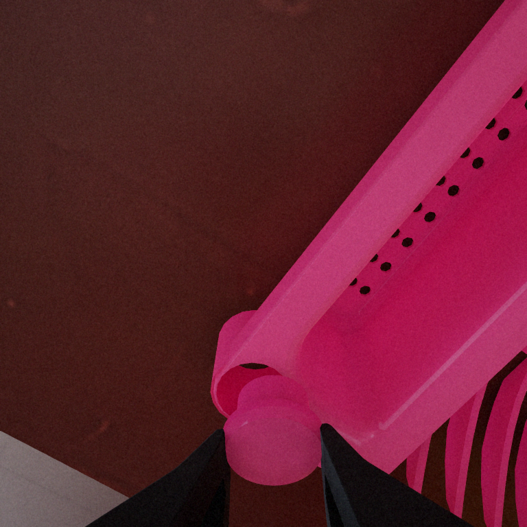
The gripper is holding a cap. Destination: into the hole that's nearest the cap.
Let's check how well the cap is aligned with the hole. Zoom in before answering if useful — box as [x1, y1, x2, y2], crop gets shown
[170, 310, 360, 500]
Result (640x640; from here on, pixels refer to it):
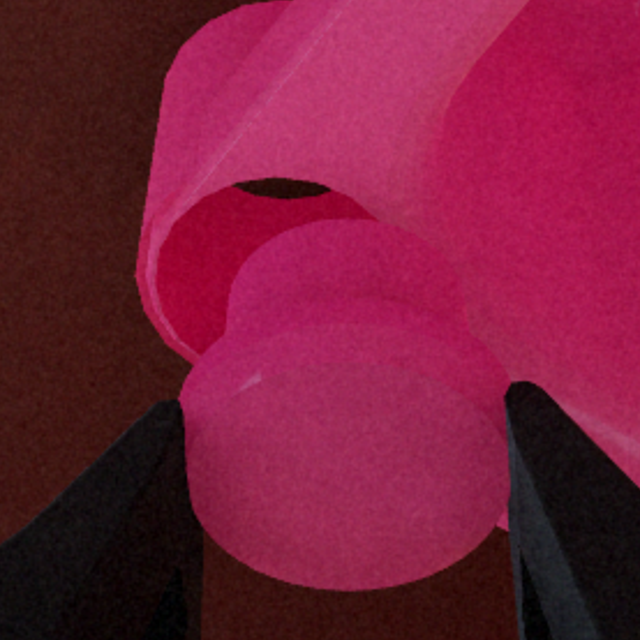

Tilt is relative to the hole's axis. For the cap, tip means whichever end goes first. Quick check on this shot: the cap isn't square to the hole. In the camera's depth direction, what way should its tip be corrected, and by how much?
Away from the camera, 6°

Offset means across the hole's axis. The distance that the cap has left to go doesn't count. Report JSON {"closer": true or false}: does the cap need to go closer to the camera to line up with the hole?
{"closer": false}

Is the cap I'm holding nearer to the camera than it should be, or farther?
It's nearer than it should be.

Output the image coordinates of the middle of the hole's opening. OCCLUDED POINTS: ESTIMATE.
[278, 281]

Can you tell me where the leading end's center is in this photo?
[346, 310]

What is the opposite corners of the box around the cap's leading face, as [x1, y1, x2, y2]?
[228, 218, 465, 395]

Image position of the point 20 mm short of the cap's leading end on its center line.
[348, 481]

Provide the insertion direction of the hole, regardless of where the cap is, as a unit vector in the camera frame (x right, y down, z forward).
[0.01, -0.40, 0.92]

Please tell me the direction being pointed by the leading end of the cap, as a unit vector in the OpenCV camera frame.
[0.01, -0.49, 0.87]

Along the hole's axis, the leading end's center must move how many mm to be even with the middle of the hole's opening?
7.2 mm

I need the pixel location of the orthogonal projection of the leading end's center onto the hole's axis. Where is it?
[276, 329]

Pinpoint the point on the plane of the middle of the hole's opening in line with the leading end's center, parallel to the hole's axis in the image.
[345, 262]

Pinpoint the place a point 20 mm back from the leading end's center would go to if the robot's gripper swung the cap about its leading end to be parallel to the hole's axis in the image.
[349, 463]
